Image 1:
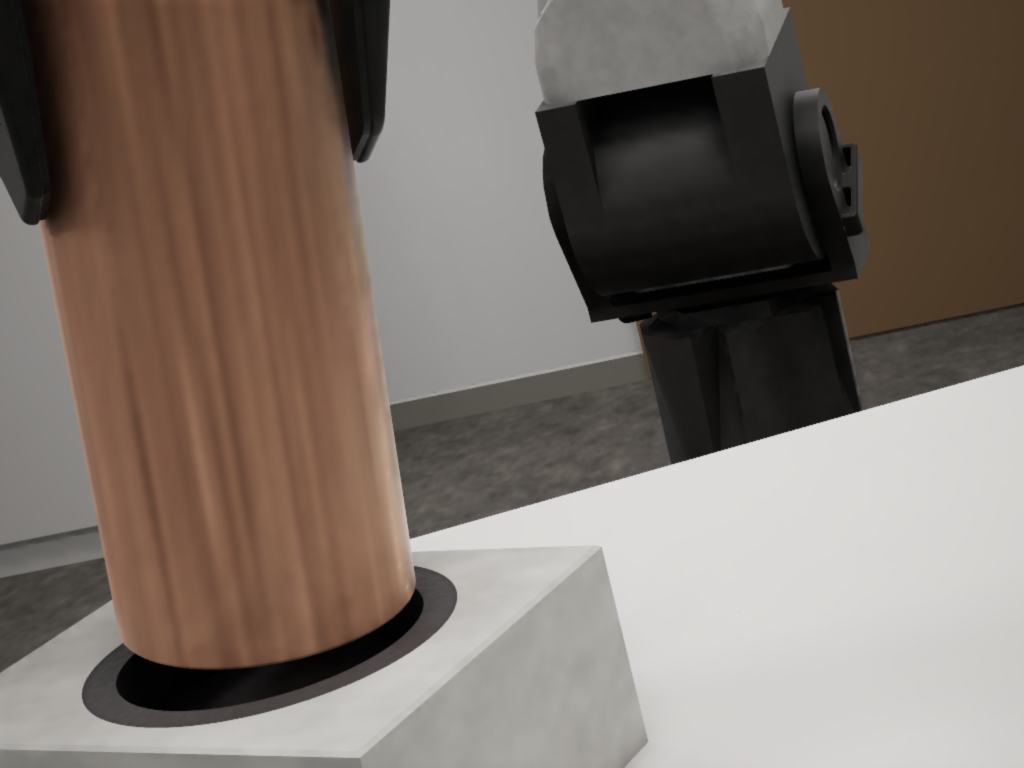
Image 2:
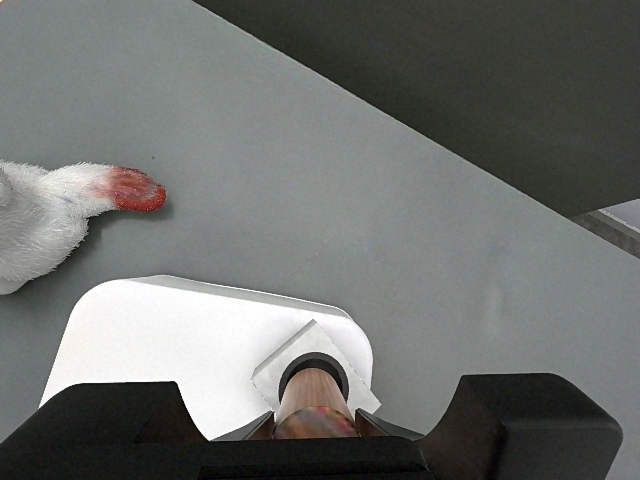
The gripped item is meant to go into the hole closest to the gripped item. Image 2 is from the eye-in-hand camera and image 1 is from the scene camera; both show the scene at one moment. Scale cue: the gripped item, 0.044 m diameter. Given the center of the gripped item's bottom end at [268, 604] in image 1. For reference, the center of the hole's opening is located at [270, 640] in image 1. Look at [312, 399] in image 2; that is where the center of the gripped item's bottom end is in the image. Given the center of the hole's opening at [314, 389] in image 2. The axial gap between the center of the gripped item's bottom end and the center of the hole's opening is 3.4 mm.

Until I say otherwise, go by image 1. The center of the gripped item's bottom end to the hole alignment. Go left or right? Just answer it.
Left

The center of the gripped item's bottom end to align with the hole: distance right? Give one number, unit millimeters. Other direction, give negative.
-1

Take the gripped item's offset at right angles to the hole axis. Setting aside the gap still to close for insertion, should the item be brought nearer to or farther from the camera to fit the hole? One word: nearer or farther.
nearer

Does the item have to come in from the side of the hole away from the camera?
Yes

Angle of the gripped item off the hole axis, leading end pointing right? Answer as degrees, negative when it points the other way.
-5

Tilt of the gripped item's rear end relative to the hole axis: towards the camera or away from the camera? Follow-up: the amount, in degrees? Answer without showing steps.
Towards, 4 deg

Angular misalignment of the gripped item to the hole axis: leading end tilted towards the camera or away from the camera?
Away

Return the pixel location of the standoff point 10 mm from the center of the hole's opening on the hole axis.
[252, 576]

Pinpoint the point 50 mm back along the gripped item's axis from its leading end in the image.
[212, 279]

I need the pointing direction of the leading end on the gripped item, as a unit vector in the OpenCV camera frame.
[0.12, 0.94, 0.31]

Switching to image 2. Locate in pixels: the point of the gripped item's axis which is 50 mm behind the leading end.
[313, 424]

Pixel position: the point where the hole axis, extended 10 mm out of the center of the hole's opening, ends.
[315, 394]

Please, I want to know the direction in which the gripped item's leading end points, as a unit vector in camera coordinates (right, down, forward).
[-0.05, 0.29, 0.95]

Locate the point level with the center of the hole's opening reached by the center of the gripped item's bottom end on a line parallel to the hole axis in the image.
[311, 397]

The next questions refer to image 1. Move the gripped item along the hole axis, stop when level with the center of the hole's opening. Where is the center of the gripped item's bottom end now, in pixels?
[274, 625]
